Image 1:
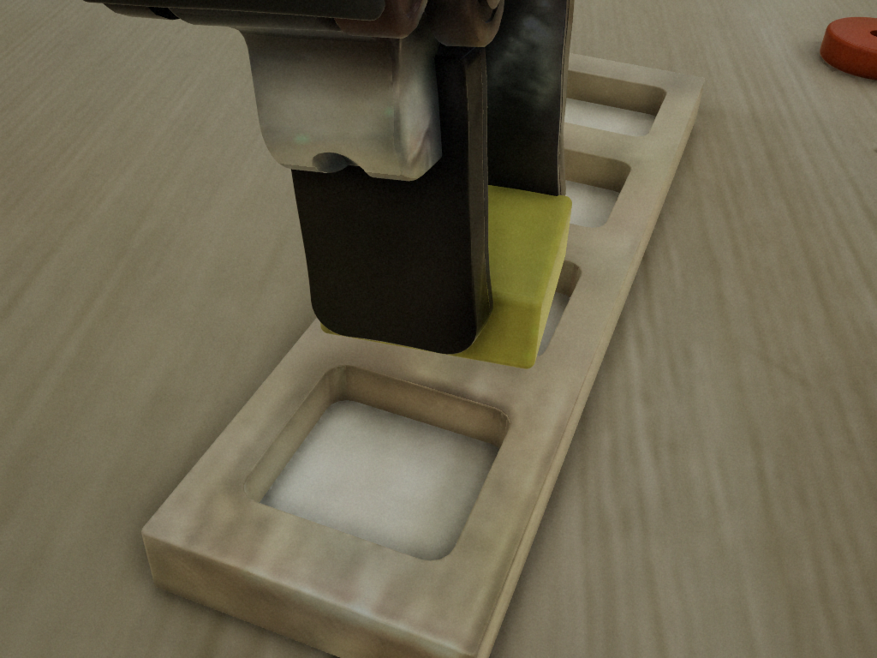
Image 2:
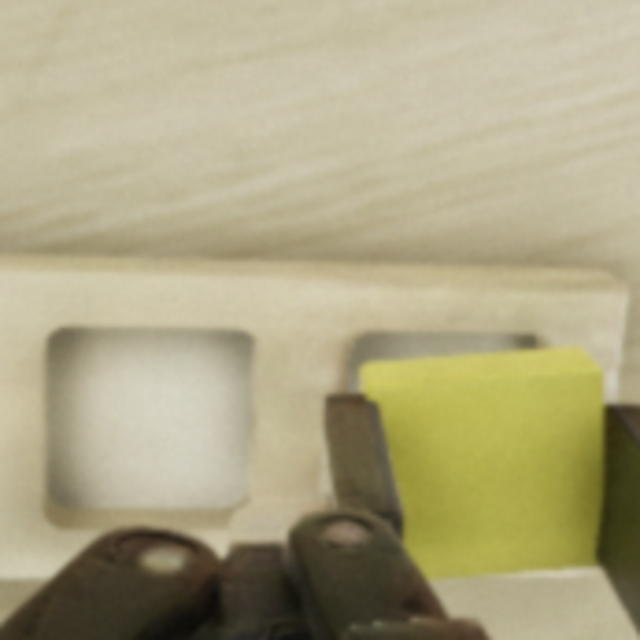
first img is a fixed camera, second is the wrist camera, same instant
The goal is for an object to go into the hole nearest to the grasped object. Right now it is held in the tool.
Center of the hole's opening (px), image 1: (383, 451)
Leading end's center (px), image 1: (451, 293)
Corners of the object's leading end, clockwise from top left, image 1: (386, 230), (565, 257), (532, 374), (318, 335)
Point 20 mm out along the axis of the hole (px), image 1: (383, 361)
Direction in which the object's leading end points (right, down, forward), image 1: [-0.04, 0.83, 0.56]
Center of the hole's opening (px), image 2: (446, 432)
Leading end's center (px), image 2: (473, 449)
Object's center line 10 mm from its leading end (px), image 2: (488, 477)
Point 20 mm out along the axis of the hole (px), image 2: (477, 475)
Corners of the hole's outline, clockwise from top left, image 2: (350, 329), (556, 333), (536, 530), (338, 530)
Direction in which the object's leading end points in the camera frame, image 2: [-0.03, -0.25, 0.97]
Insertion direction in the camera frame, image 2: [-0.10, -0.23, 0.97]
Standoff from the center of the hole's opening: 32.5 mm
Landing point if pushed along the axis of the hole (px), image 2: (422, 383)
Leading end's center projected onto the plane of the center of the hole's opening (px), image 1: (442, 447)

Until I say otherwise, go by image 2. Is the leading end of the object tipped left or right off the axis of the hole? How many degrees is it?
Right, 4 degrees

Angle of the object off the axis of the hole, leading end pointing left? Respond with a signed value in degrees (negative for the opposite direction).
-4

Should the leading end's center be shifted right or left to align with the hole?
Right

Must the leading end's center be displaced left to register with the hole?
No

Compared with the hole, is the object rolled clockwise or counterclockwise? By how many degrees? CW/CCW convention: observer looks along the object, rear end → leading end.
Counterclockwise, 7 degrees

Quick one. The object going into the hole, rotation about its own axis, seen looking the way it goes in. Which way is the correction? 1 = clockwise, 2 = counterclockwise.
1

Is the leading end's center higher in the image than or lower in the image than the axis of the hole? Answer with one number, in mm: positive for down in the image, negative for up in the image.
-9.0

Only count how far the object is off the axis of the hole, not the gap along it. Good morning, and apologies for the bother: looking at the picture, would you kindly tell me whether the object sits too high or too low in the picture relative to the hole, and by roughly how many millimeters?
Too high, by 9.0 mm

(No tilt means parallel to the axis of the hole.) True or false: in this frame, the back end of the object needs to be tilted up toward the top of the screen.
True

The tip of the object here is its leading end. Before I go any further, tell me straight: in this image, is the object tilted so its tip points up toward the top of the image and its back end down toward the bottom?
Yes
